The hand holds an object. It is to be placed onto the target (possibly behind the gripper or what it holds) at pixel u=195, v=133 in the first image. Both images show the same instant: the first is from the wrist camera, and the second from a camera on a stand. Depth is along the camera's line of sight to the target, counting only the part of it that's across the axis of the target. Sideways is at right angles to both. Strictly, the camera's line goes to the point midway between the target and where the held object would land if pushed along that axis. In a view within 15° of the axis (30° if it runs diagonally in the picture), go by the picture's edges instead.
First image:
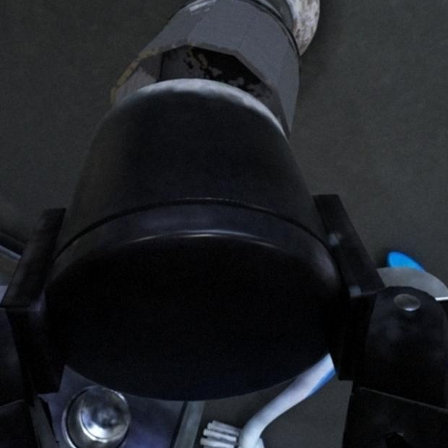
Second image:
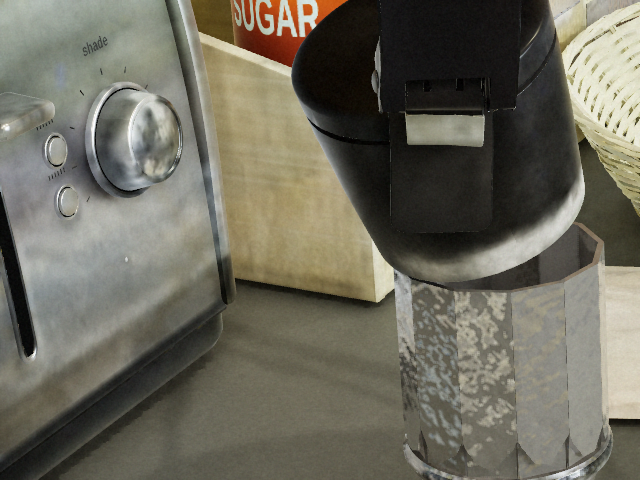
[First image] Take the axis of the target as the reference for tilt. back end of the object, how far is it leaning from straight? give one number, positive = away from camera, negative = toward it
+7°
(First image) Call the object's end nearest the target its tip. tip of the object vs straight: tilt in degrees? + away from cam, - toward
-7°
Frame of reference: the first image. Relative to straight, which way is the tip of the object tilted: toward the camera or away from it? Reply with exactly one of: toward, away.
toward
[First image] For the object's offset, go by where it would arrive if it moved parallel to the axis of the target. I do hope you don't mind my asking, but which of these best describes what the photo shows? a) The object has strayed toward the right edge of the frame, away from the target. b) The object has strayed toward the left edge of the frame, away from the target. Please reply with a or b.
a
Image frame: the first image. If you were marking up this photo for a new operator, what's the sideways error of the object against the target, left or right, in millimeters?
Right, 2 mm
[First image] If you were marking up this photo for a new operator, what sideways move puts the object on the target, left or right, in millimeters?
Left, 2 mm
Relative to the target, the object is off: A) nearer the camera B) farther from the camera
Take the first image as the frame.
B
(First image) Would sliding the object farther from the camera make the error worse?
Yes
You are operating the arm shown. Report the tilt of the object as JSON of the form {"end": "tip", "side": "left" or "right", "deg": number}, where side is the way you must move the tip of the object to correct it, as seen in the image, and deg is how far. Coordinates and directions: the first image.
{"end": "tip", "side": "right", "deg": 17}
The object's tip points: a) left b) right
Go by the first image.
a
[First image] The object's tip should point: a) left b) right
b
